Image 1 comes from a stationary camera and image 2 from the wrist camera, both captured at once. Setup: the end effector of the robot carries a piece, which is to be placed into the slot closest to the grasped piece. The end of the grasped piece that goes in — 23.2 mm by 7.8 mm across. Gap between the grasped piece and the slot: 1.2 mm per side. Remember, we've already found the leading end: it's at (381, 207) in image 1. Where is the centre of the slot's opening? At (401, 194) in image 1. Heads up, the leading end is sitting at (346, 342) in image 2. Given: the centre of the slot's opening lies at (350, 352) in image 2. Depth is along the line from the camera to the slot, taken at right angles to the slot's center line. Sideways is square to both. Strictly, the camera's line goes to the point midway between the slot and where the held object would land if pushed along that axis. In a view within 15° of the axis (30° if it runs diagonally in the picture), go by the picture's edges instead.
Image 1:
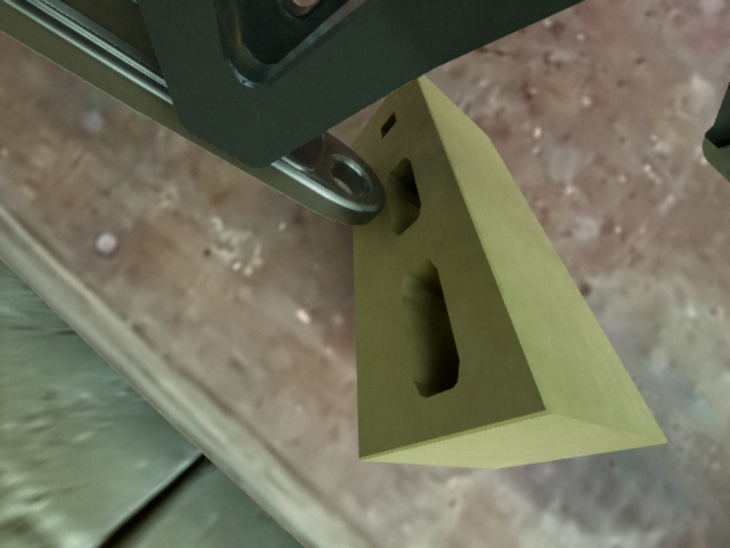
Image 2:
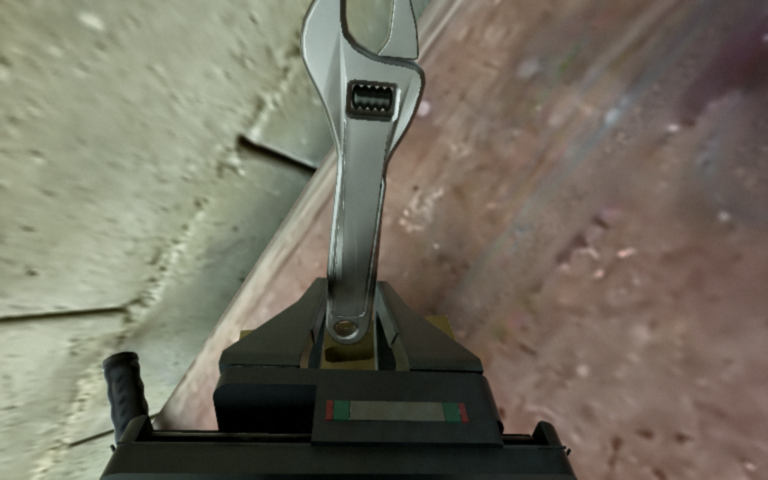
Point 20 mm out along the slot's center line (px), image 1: (336, 152)
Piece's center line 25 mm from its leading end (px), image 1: (295, 152)
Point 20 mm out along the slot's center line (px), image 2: (350, 324)
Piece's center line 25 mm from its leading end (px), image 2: (349, 305)
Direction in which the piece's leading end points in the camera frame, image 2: [-0.12, 0.84, 0.53]
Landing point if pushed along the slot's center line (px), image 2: (346, 345)
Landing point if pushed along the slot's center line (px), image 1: (388, 211)
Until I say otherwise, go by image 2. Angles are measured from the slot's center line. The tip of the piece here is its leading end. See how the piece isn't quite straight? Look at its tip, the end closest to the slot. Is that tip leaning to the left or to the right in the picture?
Left
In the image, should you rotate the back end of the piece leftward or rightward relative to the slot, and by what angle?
Leftward, 4°
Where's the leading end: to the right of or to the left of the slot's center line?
Left
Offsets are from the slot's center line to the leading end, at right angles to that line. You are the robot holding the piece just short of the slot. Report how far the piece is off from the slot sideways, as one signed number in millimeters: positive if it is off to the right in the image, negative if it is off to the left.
-2.2 mm
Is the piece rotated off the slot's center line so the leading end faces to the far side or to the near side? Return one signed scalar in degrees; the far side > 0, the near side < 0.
-1
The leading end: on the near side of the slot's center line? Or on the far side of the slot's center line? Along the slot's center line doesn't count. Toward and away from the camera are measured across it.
Far side
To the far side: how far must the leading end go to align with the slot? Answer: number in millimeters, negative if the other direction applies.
-5.1
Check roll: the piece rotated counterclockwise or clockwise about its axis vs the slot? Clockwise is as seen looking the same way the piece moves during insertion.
Clockwise
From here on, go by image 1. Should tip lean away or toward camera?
away
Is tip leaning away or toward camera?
toward
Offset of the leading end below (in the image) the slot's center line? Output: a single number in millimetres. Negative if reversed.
5.5
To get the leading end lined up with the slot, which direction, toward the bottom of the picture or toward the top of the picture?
Up
